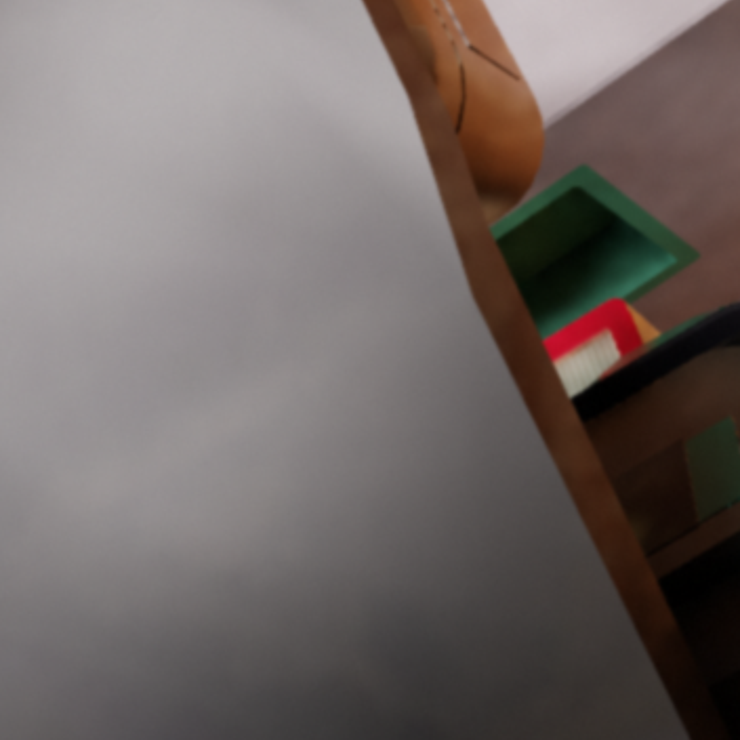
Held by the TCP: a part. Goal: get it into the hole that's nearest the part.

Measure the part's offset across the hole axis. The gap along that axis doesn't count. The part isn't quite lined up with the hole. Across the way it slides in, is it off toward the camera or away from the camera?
away
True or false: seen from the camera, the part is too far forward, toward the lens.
False
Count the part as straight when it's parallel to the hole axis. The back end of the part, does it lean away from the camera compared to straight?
No
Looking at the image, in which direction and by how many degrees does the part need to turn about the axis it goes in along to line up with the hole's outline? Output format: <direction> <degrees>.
counterclockwise 4.4
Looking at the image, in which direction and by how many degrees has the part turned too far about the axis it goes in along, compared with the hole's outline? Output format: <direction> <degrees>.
clockwise 4.4
